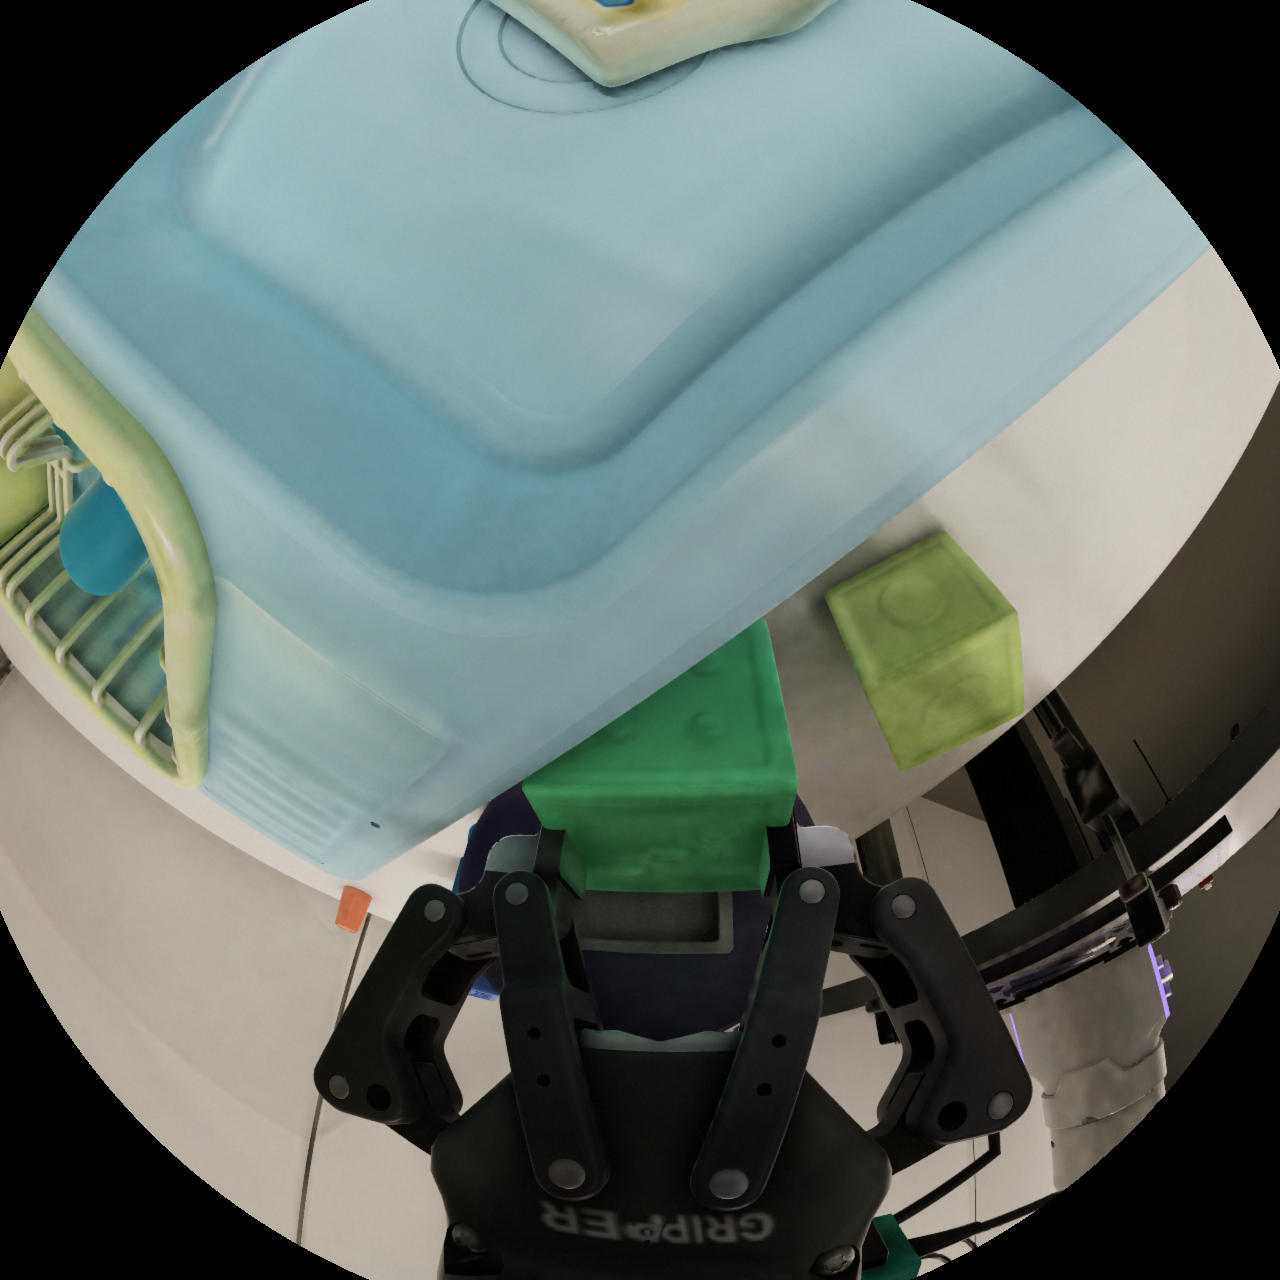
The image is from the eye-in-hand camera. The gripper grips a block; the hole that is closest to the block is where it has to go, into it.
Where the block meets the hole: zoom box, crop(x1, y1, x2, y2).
crop(440, 500, 950, 1010)
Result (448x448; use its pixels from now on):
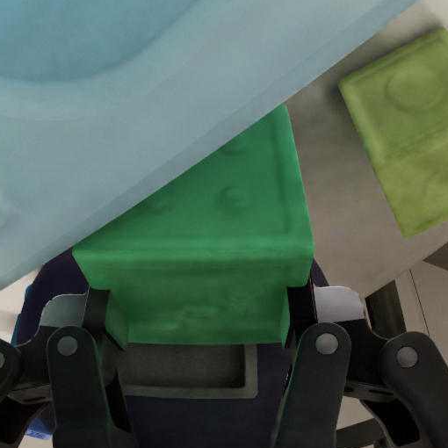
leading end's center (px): (209, 275)
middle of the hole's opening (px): (172, 319)
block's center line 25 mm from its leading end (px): (205, 234)
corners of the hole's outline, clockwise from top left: (112, 259), (243, 259), (246, 388), (90, 381)
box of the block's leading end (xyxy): [123, 214, 292, 343]
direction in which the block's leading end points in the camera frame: [0.11, 0.78, 0.61]
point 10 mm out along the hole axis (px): (169, 308)
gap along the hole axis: 23 mm
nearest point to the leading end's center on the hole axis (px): (165, 293)
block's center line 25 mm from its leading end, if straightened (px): (206, 235)
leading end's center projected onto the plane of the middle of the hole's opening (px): (211, 304)

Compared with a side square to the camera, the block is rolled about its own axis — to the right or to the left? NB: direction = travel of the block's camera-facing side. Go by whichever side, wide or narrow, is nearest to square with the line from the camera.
left

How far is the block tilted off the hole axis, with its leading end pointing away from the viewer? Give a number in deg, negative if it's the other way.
-1

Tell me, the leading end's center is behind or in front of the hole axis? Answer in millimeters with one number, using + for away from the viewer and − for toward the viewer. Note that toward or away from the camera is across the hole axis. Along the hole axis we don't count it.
4

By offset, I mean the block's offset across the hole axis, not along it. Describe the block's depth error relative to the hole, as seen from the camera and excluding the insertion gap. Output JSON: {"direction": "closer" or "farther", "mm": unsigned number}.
{"direction": "farther", "mm": 4}
